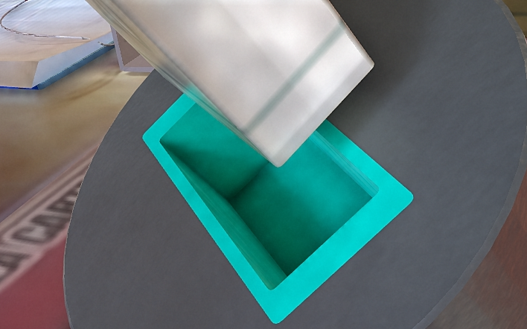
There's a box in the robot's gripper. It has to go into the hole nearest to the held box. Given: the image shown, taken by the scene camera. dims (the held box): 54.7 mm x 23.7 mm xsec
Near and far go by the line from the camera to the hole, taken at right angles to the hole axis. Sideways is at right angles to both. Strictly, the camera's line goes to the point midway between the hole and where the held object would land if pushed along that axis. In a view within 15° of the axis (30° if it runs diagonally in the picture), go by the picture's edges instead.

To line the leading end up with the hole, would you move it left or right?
Left
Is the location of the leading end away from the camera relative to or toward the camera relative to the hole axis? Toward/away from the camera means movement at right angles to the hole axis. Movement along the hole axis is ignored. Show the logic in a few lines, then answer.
Leading end at (252, 71), hole at (252, 161)
Gap along the axis ≈ 9.5 mm
Pushed straight in, it lands at (277, 99)
Its miss has a component of 27.0 px away from the camera
Scale that way ≈ 3.16 px/mm
Offset = 27.0 / 3.16 = 8.5 mm
=> Away
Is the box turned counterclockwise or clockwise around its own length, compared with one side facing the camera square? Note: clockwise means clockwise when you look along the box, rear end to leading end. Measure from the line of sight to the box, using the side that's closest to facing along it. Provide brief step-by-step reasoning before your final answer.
Across its leading end, its midline runs from (212, 116) to (293, 26)
Square to the camera, that would run from (208, 112) to (298, 28)
So it's rolled about 9° counterclockwise
=> Counterclockwise
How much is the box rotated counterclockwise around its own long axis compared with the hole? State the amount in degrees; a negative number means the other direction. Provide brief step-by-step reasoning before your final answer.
Across its leading end, its midline runs from (212, 116) to (293, 26)
Matched to the hole, that would run from (210, 114) to (296, 27)
So it's rolled about 5° counterclockwise
=> +5
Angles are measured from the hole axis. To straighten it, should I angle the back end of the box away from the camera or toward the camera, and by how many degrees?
Toward the camera, 4 degrees
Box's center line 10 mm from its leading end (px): (222, 37)
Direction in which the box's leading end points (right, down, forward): [0.62, 0.50, 0.61]
